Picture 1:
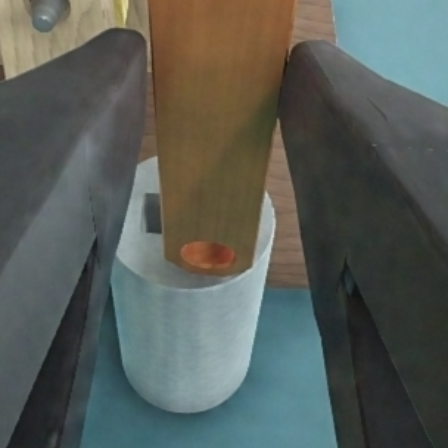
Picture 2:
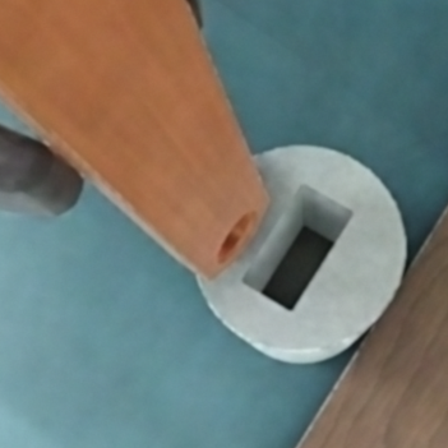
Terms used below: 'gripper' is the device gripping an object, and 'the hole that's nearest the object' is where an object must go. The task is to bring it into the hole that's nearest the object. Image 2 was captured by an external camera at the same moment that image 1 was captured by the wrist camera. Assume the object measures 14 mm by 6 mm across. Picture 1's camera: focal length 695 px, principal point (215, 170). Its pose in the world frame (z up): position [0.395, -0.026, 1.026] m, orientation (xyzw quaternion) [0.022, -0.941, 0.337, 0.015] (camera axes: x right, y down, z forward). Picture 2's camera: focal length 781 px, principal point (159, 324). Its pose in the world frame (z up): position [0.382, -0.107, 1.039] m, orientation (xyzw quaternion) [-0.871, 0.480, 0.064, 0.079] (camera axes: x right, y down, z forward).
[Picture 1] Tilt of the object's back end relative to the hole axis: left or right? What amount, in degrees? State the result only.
left, 1°

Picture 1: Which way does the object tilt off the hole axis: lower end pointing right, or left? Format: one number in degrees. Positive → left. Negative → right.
-1

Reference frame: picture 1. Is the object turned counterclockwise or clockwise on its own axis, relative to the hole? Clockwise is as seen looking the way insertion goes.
clockwise

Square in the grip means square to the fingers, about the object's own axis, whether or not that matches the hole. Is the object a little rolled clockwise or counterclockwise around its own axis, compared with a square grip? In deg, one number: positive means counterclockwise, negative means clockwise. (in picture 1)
-4

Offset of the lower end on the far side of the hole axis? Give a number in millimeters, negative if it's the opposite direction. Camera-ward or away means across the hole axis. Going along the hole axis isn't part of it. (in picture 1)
-9.2

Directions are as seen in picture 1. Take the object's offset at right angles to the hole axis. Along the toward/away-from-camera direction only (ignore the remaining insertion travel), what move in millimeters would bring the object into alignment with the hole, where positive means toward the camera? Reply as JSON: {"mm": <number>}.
{"mm": -9.2}

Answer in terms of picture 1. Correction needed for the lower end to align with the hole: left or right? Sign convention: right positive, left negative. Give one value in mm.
-3.7

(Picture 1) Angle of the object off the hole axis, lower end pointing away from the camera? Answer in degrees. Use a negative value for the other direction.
5
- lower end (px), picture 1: (209, 259)
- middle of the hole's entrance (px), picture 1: (189, 214)
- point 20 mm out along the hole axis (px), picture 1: (191, 136)
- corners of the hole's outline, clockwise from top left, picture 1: (143, 192), (237, 197), (237, 237), (138, 232)
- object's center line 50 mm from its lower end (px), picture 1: (221, 37)
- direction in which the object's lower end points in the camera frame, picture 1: [-0.03, 0.57, 0.82]
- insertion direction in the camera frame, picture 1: [-0.04, 0.63, 0.77]
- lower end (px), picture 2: (227, 236)
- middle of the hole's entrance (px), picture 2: (297, 247)
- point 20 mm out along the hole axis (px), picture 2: (294, 217)
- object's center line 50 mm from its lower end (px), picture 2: (126, 93)
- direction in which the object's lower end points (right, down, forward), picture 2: [0.25, 0.13, 0.96]
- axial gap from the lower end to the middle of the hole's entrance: 0.5 mm
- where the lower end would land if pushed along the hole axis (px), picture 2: (228, 237)
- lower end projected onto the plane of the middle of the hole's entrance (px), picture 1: (209, 261)

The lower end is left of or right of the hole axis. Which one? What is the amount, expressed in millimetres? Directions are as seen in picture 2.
left, 9.7 mm
